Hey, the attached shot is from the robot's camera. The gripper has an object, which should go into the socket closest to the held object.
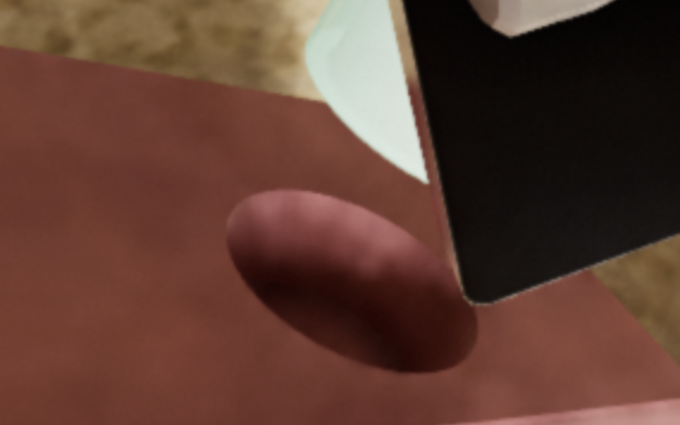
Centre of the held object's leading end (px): [425, 116]

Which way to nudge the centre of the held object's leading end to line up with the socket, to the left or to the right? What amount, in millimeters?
2 mm right

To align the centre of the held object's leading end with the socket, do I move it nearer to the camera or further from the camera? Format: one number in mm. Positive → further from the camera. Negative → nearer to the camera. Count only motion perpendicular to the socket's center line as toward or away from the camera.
1

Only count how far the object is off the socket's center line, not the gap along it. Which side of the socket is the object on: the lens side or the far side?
the lens side
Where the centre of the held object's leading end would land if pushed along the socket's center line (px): [340, 270]

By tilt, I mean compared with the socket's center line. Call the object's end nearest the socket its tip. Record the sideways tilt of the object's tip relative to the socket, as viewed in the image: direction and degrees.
Left, 5°

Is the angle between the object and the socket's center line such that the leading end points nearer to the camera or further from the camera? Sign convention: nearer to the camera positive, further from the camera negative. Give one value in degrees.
-2

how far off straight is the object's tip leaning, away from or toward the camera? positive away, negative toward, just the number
+2°
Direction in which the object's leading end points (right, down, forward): [-0.52, 0.74, 0.42]
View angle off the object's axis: 68°
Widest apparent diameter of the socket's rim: 278 px
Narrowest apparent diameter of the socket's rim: 141 px
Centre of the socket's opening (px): [356, 273]
